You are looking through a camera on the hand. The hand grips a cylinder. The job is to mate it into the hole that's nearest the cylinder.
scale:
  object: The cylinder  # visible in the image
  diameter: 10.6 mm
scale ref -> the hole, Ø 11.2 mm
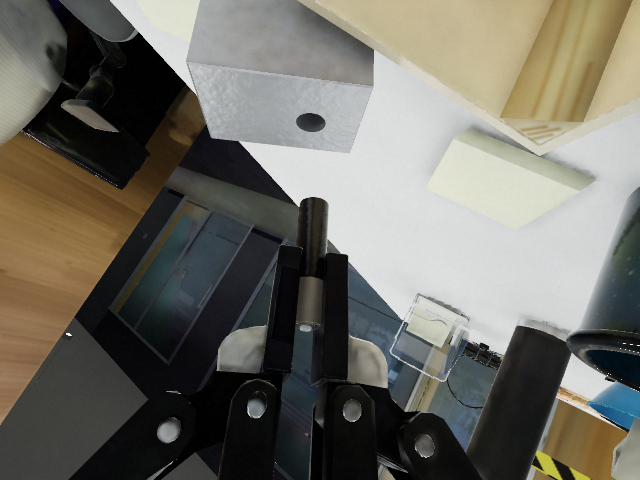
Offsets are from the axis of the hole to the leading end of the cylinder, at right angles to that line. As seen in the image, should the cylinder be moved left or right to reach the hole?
Left
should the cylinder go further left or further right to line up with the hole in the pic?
further left
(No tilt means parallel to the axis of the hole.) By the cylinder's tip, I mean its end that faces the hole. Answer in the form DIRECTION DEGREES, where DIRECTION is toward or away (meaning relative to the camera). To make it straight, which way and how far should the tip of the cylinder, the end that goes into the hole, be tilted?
toward 8
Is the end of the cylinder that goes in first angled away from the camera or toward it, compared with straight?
away
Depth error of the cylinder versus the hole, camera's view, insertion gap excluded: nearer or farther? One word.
farther
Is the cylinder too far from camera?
Yes
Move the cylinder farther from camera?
No
